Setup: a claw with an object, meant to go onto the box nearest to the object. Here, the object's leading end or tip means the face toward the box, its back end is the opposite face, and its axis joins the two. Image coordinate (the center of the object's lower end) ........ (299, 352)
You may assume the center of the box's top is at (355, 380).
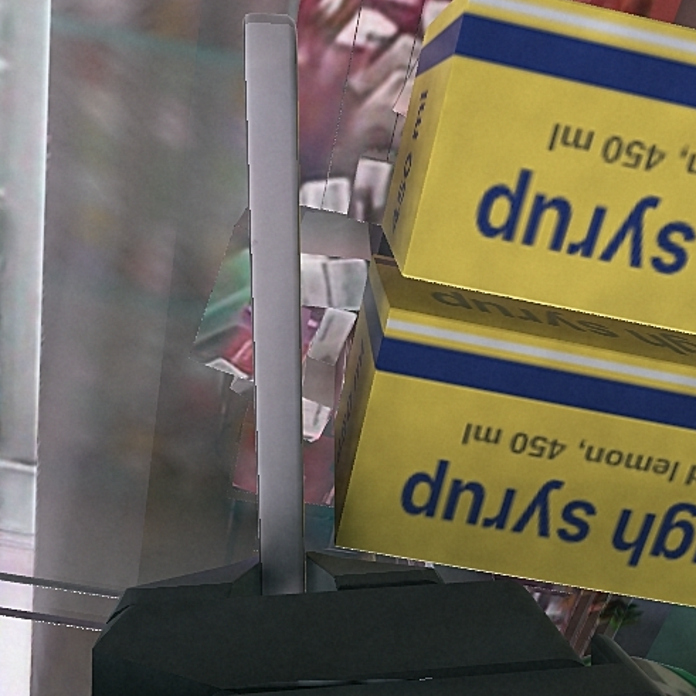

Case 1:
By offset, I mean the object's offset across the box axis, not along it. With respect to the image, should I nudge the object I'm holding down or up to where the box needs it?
down
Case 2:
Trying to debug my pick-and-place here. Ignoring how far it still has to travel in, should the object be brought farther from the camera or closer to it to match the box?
Farther
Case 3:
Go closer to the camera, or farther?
Farther.
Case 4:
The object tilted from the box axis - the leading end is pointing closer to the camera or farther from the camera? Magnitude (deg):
Farther, 1°
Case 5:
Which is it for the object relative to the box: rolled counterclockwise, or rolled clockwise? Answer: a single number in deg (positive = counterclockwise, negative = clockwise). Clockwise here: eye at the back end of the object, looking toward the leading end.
3
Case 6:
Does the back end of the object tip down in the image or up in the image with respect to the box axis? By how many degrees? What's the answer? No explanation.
Down, 12°
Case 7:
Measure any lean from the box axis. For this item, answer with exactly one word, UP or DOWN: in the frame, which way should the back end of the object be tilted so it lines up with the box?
UP
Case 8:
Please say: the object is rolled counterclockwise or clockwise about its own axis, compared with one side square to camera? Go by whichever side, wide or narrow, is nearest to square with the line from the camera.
Clockwise
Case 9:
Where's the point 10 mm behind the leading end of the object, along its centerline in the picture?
(264, 353)
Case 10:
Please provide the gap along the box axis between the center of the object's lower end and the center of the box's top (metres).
0.0186 m
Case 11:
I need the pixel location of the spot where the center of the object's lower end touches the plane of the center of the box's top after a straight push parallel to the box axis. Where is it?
(363, 364)
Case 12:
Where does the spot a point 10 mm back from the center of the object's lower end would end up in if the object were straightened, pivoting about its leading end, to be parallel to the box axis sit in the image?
(264, 346)
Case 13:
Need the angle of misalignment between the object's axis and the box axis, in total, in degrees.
12°
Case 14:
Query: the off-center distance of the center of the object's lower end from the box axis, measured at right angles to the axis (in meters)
0.0136 m
